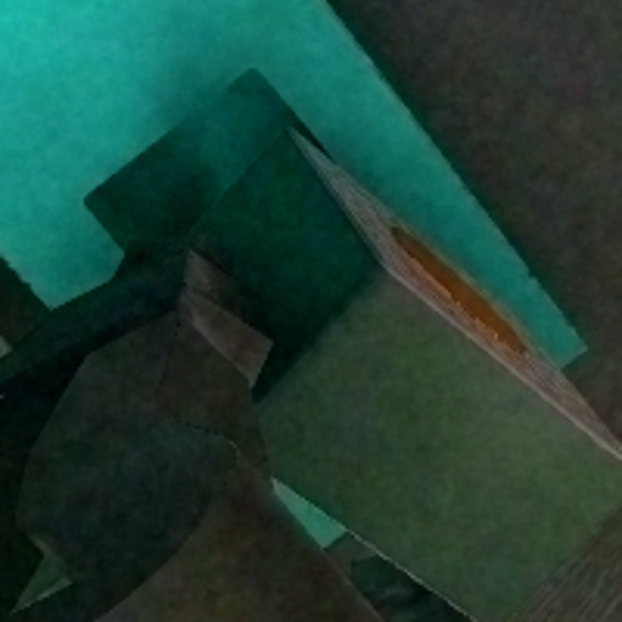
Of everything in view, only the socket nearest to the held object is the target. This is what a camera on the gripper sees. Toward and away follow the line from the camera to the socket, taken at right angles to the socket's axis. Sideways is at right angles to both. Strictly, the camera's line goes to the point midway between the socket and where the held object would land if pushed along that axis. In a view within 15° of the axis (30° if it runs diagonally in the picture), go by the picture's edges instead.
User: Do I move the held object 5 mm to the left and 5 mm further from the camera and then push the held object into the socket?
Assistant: No. That move goes the wrong way. Turn the held object 10.6 degrees clockwise, as seen from its rear end. Move the held object 5 mm to the left and 5 mm nearer to the camera. Then guide it straight in.
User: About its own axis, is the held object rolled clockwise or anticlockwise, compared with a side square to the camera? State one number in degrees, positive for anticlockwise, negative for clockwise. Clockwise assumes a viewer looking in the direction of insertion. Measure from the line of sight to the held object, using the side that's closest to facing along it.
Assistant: 17.8
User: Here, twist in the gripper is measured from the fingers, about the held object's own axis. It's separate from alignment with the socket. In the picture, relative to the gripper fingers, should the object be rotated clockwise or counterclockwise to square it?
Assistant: It should be rotated clockwise.
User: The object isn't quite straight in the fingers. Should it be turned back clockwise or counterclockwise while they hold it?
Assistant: It should be turned back clockwise, 13.1 degrees.
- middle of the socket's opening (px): [273, 258]
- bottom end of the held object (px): [339, 288]
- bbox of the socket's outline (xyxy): [77, 63, 453, 436]
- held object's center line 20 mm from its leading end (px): [391, 375]
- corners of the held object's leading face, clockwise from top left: [284, 120], [513, 310], [388, 442], [152, 265]
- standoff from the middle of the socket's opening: 4 mm
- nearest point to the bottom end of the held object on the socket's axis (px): [280, 272]
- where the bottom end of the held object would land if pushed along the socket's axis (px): [330, 274]
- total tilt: 0.8 degrees
